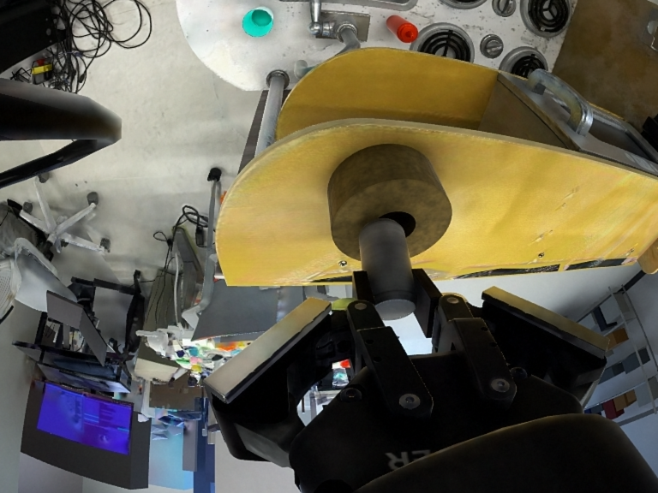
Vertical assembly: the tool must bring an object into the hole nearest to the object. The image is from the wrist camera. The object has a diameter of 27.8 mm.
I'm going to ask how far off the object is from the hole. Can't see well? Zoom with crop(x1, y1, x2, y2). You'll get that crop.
crop(280, 140, 460, 320)
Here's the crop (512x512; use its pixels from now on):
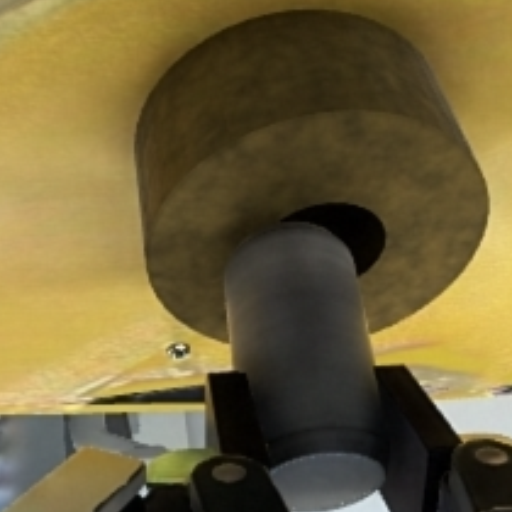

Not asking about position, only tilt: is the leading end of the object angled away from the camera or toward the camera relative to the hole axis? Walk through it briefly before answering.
If it were straight, the object would be seen about 51° from end-on
It's seen about 49° from end-on
Its tail end leans 51 - 49 = 2° toward the camera, so its leading end points away from the camera
So: Away

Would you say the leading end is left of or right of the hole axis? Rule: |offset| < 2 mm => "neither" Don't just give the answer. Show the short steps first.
Leading end at (286, 260), hole at (322, 249)
Gap along the axis ≈ 2.2 mm
Pushed straight in, it lands at (284, 252)
Its miss has a component of 37.1 px left
Scale that way ≈ 4.61 px/mm
Offset = 37.1 / 4.61 = 8.0 mm
So: Left

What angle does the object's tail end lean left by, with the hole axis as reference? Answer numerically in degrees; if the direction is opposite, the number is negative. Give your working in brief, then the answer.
Leading end at (286, 260)
50 mm back along its center line: (318, 466)
If it were straight, that would be at (332, 467)
The difference has a component of 13.7 px left
At about 5.5 px/mm, that's 13.7 / 5.5 = 2.5 mm
Its tail end leans asin(2.5 / 50) = 3° that way, so its leading end points right
So: 3

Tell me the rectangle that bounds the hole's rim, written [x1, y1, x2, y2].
[257, 203, 385, 291]

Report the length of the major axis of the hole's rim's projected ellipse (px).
131 px

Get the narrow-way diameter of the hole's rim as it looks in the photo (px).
84 px

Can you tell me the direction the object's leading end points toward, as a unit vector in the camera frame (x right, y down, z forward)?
[-0.02, -0.77, 0.64]
